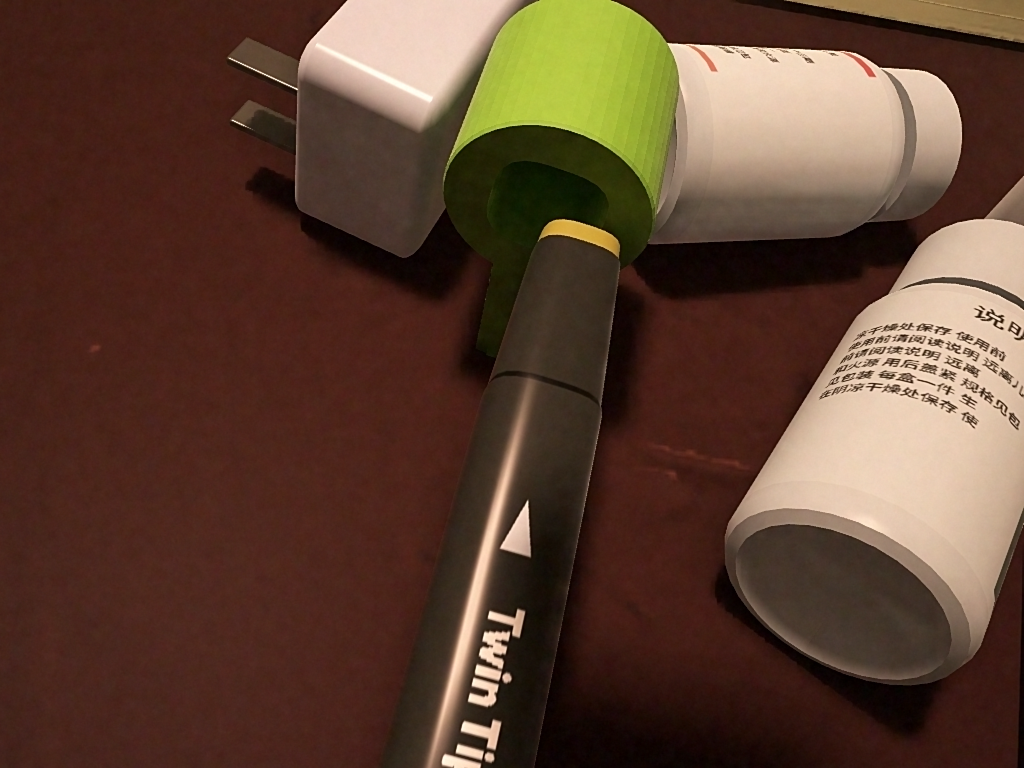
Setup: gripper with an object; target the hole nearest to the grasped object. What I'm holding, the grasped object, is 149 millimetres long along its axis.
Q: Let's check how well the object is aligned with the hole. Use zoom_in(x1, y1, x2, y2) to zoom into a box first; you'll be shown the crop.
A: zoom_in(370, 0, 950, 580)
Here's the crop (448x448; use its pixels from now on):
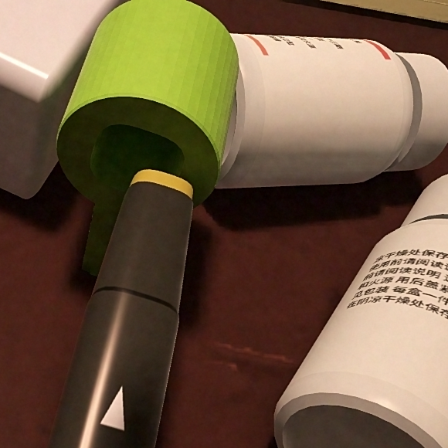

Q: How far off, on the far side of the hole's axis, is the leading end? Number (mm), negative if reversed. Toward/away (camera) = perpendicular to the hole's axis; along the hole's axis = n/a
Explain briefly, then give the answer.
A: Leading end at (160, 189), hole at (136, 163)
Gap along the axis ≈ 1.9 mm
Pushed straight in, it lands at (162, 182)
Its miss has a component of 11.5 px further from the camera
Scale that way ≈ 4.04 px/mm
Offset = 11.5 / 4.04 = 2.8 mm
Final answer: 2.8

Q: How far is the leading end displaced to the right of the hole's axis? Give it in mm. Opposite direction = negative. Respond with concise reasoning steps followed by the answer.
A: Leading end at (160, 189), hole at (136, 163)
Gap along the axis ≈ 1.9 mm
Pushed straight in, it lands at (162, 182)
Its miss has a component of 30.6 px to the right
Scale that way ≈ 5.68 px/mm
Offset = 30.6 / 5.68 = 5.4 mm
Final answer: 5.4

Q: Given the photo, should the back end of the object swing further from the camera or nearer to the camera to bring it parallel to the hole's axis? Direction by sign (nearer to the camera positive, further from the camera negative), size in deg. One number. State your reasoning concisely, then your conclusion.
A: Leading end at (160, 189)
30 mm back along its center line: (125, 339)
If it were straight, that would be at (126, 329)
The difference has a component of 10.8 px further from the camera
At about 3.4 px/mm, that's 10.8 / 3.4 = 3.2 mm
Its back end leans asin(3.2 / 30) = 6° that way, so its leading end points nearer to the camera
Final answer: 6
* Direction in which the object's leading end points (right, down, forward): [0.22, -0.85, 0.47]
